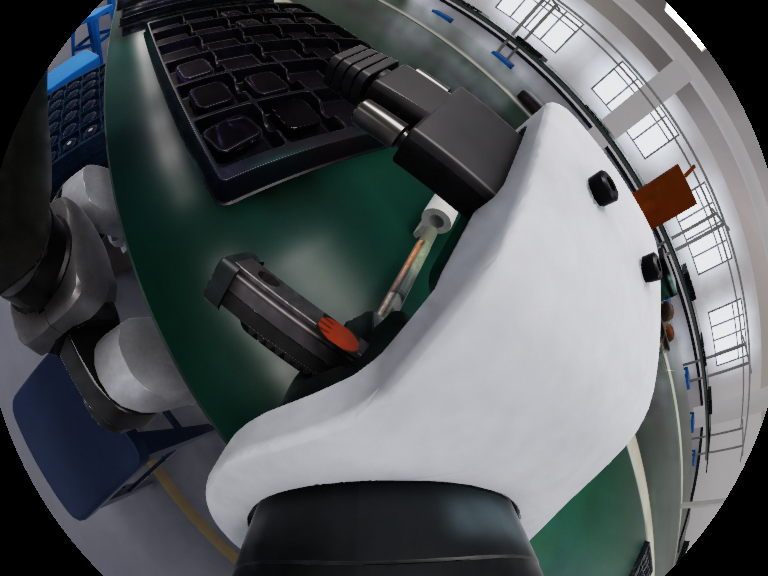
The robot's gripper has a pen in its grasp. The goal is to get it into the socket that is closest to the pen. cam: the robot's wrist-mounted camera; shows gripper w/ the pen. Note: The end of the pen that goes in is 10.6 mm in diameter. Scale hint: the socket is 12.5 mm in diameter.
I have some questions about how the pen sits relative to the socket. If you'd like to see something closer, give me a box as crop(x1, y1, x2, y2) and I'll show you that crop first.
crop(390, 190, 490, 290)
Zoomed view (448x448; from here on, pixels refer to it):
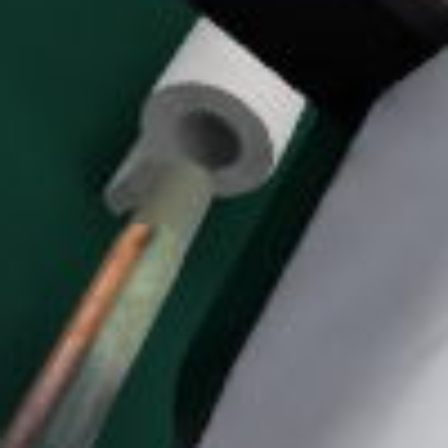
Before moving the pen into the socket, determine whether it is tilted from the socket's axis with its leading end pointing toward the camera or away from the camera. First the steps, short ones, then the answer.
If it were straight, the pen would be seen about 45° from end-on
It's seen about 42° from end-on
Its back end leans 45 - 42 = 3° toward the camera, so its leading end points away from the camera
Answer: Away
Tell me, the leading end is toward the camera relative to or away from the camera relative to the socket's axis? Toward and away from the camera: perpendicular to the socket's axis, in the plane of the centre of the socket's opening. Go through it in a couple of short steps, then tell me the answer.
Leading end at [186, 180], socket at [206, 140]
Gap along the axis ≈ 18.4 mm
Pushed straight in, it lands at [223, 115]
Its miss has a component of 30.5 px toward the camera
Scale that way ≈ 4.27 px/mm
Offset = 30.5 / 4.27 = 7.1 mm
Answer: Toward
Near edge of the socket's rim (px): [220, 117]
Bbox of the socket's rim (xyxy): [173, 111, 240, 169]
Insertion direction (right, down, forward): [0.45, -0.74, 0.50]
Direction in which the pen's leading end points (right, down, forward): [0.43, -0.72, 0.54]
